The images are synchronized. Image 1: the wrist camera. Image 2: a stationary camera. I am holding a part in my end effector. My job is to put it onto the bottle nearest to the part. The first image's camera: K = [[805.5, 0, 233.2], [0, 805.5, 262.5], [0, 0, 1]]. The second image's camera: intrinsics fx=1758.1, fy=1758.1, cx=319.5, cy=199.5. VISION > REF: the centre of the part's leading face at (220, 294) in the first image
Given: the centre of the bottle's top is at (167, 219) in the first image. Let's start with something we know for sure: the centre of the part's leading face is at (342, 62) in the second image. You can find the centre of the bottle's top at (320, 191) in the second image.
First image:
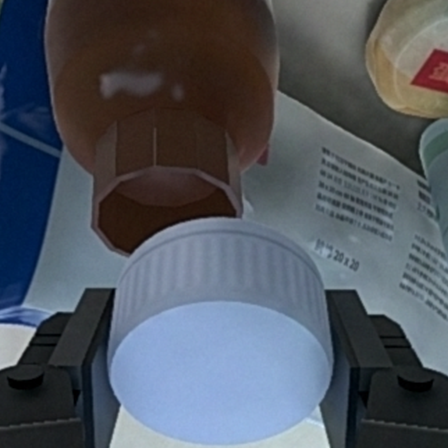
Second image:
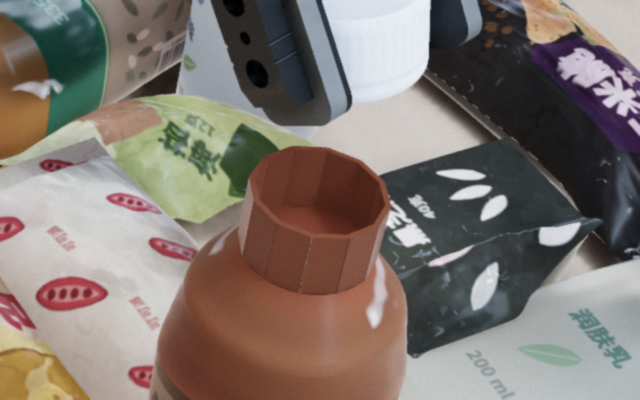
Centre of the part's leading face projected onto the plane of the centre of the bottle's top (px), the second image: (321, 154)
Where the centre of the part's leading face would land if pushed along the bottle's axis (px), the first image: (213, 189)
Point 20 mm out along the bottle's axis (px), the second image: (336, 122)
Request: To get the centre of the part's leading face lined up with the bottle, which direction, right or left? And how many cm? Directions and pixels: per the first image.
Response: Left, 1.01 cm
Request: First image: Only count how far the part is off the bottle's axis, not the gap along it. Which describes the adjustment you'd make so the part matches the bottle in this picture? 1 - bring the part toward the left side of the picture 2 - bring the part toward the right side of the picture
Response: 1
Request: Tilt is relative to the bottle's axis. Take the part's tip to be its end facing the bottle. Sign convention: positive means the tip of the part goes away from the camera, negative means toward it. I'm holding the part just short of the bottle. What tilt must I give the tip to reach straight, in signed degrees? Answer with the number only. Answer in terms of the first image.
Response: -11.4
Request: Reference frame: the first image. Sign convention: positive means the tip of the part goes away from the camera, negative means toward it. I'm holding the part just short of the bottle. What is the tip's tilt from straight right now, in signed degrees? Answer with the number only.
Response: 11.4
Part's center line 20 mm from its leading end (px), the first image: (220, 376)
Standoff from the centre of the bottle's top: 2.69 cm
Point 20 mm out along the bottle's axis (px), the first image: (168, 294)
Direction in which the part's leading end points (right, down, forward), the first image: [-0.01, -0.66, 0.75]
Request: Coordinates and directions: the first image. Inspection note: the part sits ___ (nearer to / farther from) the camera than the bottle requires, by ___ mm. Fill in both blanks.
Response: Nearer to, 9.0 mm
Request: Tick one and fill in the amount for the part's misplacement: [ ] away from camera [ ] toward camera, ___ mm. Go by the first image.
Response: Toward camera, 9.0 mm
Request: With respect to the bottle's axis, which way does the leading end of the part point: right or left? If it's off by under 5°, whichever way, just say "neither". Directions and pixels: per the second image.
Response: Right
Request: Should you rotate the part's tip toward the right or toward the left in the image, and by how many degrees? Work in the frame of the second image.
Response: Toward the left, 11.1°
